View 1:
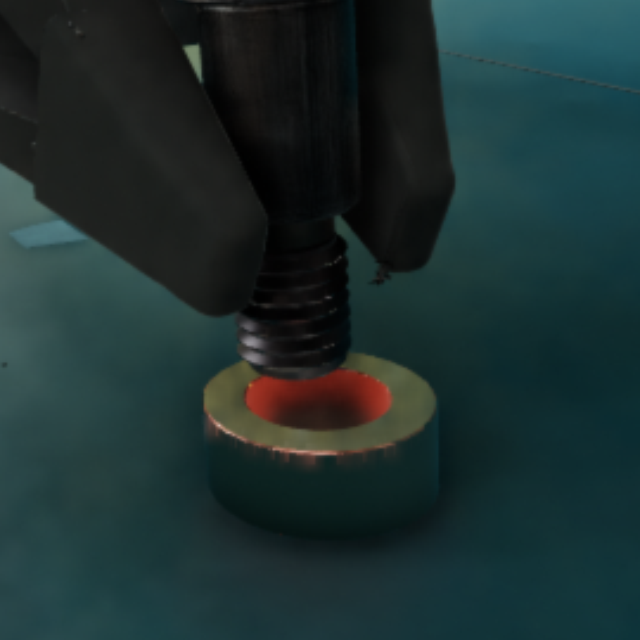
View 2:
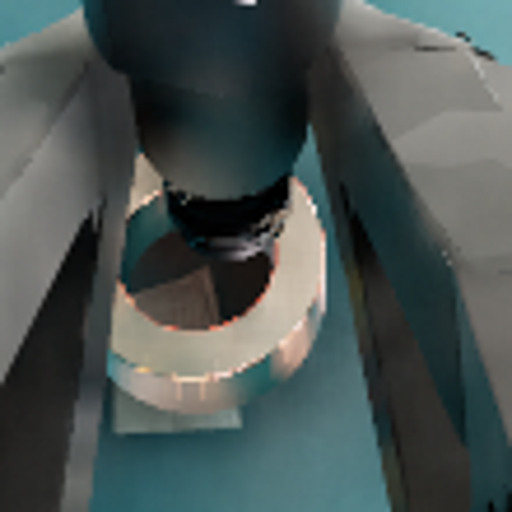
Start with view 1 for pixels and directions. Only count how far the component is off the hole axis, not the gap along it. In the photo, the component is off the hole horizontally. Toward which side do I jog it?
The right side

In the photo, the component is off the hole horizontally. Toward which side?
The left side

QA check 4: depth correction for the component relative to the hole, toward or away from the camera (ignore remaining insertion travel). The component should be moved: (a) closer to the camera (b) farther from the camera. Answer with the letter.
b

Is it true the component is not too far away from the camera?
Yes

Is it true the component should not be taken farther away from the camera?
No
